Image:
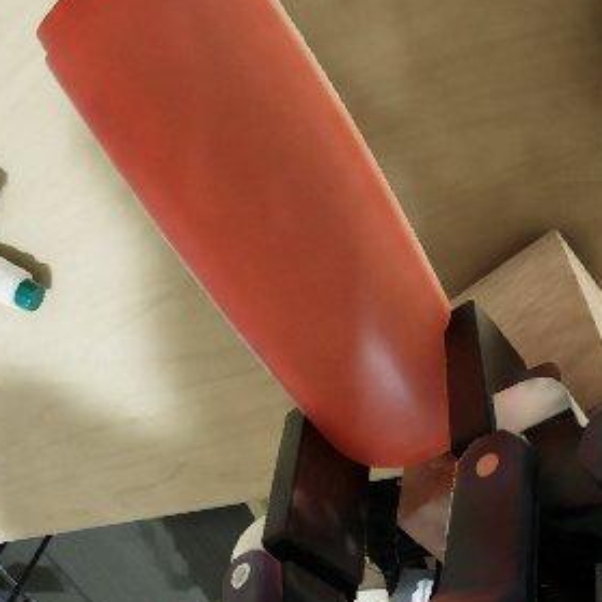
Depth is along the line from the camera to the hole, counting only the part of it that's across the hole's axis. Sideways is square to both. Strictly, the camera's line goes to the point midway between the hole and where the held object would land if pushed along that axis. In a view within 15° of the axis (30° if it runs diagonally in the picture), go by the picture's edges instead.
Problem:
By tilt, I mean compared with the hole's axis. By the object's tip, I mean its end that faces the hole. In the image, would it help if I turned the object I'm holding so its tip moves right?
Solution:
Yes
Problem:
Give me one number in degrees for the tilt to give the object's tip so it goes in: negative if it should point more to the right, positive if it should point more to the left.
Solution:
-12°
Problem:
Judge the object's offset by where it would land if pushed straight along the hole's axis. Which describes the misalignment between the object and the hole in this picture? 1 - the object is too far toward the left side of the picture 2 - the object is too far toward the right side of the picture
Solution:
1
